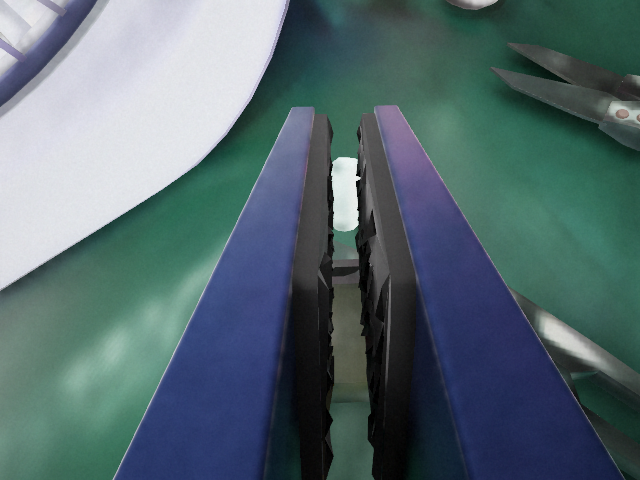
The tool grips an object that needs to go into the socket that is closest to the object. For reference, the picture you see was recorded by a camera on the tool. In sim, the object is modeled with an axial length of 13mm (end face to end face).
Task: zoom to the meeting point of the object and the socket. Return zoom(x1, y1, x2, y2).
zoom(230, 150, 430, 350)
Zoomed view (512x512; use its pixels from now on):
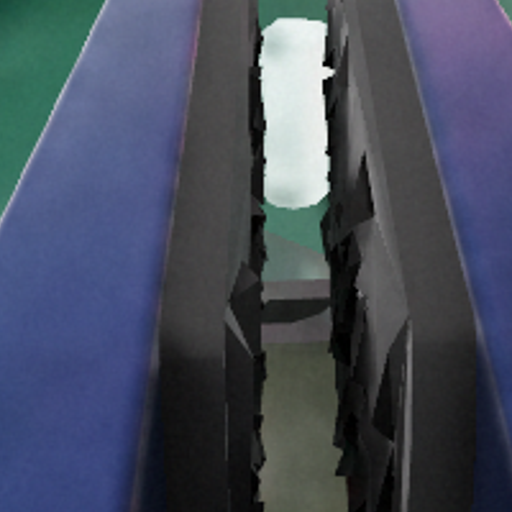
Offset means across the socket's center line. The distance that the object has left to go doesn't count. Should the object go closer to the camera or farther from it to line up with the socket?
Closer
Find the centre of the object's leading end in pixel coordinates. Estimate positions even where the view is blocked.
(298, 203)
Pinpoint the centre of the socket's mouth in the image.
(296, 310)
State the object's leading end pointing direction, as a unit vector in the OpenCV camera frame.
[0.02, 0.88, 0.47]
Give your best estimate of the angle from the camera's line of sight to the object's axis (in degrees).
63
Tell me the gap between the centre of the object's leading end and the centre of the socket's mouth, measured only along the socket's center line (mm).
8
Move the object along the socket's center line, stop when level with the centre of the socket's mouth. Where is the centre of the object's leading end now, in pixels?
(298, 298)
